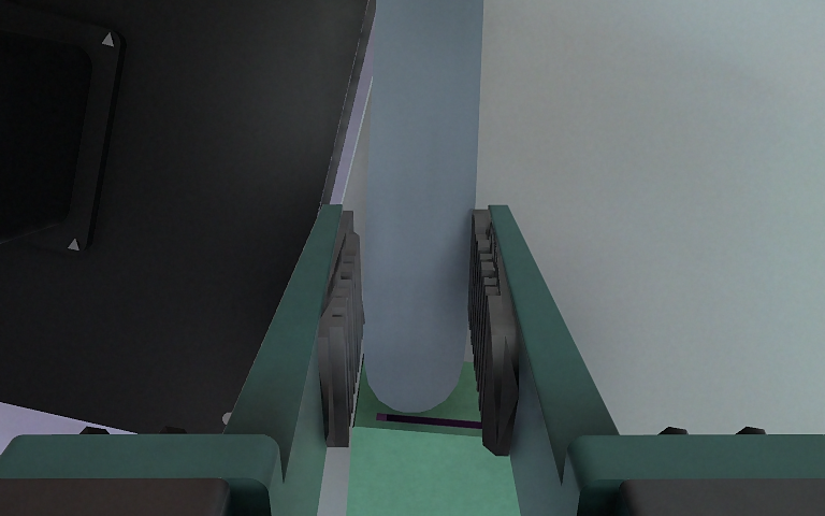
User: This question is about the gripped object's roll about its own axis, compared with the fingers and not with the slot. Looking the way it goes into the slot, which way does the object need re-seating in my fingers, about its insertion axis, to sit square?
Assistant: Clockwise
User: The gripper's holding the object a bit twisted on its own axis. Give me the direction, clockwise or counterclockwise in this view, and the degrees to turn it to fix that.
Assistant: Clockwise, 2°
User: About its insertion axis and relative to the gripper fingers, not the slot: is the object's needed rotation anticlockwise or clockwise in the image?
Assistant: clockwise
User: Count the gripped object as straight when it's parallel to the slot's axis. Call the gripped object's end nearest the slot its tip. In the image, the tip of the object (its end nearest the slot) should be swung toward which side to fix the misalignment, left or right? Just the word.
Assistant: left
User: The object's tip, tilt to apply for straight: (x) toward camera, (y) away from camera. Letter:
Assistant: x
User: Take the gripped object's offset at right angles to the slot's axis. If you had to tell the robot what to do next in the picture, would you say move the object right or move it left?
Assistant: I'd say move it right.
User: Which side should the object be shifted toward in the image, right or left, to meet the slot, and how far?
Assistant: Right, 6.2 mm
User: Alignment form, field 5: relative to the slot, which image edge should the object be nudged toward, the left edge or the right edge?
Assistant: Right edge
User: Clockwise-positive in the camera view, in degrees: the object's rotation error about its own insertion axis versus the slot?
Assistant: -3°
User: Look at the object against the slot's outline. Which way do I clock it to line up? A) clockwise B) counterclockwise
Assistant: A
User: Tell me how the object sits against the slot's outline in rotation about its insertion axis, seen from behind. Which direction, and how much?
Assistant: Counterclockwise, 3 degrees
